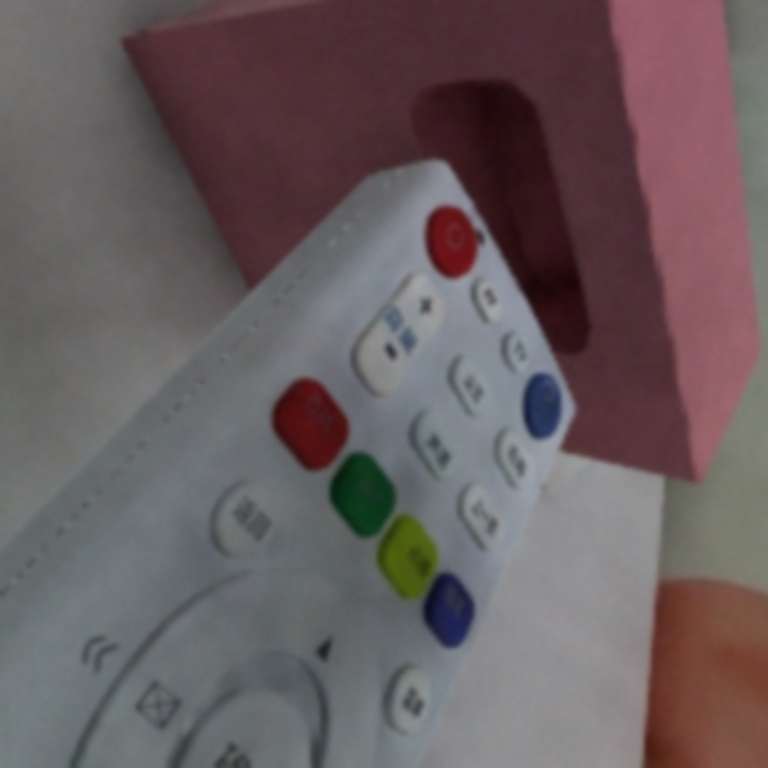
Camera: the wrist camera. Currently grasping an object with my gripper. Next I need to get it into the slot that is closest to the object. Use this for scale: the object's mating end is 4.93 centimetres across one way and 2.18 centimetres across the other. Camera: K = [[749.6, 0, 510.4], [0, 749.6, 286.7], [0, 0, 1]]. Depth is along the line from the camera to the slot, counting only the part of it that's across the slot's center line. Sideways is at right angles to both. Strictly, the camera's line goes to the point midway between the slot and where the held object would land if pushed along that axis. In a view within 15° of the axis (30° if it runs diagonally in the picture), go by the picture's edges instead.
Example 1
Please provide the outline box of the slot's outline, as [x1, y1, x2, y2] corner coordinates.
[413, 78, 590, 353]

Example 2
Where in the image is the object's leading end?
(481, 292)

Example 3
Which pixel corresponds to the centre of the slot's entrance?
(504, 229)

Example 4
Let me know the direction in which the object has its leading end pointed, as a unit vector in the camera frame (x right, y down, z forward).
[0.39, -0.62, 0.68]

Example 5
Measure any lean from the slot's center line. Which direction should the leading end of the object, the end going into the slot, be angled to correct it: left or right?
right

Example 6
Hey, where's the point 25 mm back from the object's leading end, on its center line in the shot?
(403, 409)

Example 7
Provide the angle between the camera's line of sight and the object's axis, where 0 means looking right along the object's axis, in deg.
48.7

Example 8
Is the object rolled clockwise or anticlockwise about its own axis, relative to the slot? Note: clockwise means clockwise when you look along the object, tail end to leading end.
anticlockwise

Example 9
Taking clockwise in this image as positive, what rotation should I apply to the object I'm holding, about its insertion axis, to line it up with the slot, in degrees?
+8.3°

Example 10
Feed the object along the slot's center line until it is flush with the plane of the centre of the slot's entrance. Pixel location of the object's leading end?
(530, 239)
